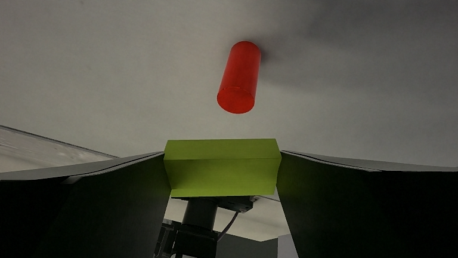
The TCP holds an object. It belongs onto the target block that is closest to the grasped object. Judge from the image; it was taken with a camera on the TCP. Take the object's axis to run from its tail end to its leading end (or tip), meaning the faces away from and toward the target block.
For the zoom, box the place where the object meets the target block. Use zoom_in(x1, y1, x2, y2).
zoom_in(120, 40, 320, 240)
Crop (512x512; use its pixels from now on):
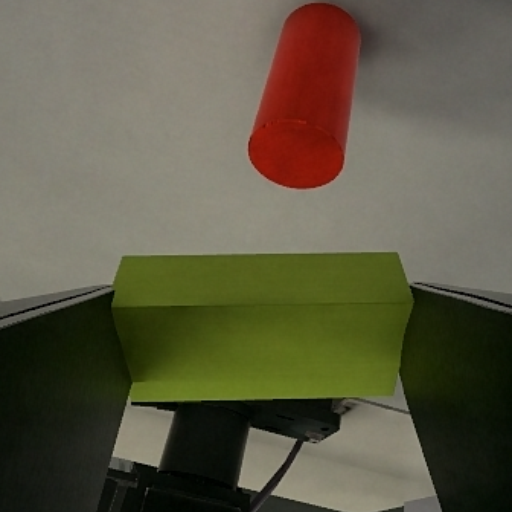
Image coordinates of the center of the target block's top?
(295, 157)
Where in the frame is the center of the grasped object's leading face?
(261, 303)
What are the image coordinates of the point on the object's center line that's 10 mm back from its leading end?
(262, 342)
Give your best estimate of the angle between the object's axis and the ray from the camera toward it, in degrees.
45°
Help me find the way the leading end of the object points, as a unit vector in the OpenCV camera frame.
[-0.03, -0.60, 0.80]
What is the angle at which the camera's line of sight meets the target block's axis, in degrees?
47°
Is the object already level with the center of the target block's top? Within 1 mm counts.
no
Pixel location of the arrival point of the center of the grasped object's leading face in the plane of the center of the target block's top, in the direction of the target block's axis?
(296, 147)
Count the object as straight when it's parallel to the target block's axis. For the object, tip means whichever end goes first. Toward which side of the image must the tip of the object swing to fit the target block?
Right
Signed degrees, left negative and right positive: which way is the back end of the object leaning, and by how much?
+9°
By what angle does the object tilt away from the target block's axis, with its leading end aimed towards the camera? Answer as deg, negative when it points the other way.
-19
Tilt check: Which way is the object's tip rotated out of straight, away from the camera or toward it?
The tip is rotated 19° away from the camera.
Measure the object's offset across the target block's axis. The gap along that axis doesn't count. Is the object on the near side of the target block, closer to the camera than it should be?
Yes
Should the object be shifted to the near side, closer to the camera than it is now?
No
